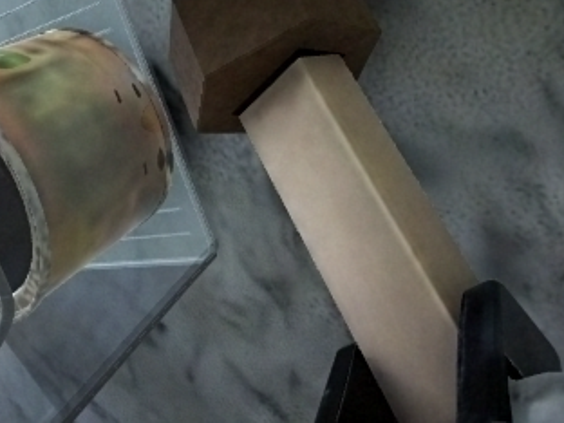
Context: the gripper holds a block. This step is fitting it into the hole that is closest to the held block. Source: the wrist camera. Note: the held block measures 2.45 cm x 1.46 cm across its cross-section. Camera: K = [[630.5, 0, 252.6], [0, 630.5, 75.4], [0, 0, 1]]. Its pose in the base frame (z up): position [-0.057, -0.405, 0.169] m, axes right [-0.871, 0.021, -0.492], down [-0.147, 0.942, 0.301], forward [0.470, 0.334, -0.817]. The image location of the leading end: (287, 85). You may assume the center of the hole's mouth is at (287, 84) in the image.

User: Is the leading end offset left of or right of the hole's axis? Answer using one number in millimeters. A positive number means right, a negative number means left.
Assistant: 0
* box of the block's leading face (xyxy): [237, 52, 339, 116]
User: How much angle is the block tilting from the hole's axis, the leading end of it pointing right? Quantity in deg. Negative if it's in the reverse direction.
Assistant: -3.8
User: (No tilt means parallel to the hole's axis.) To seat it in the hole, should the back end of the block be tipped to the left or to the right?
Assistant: left
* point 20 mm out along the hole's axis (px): (322, 156)
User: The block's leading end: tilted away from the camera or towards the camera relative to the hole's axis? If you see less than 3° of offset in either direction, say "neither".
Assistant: towards
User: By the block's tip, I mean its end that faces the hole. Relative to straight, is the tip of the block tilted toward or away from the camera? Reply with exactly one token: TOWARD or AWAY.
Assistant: TOWARD
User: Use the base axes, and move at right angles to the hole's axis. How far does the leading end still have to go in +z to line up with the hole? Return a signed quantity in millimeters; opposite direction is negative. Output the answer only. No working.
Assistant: -3
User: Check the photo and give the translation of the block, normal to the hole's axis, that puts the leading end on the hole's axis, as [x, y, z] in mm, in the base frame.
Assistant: [0.6, 2.7, -2.9]
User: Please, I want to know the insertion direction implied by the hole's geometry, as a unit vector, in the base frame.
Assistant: [0.65, -0.62, -0.44]
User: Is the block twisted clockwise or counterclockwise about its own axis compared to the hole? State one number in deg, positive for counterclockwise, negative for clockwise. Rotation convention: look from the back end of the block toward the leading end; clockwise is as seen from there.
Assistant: 2.9
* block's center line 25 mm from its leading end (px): (340, 179)
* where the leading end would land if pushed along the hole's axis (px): (284, 78)
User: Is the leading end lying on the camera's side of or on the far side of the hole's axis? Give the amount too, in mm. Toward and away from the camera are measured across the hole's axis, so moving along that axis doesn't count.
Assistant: 4 mm to the camera's side
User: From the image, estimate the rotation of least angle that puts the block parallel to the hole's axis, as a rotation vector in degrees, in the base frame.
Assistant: [6, 5, 1]
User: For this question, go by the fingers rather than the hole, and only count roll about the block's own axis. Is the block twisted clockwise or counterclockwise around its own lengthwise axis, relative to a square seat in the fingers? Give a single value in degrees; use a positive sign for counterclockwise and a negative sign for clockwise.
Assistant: 12.2
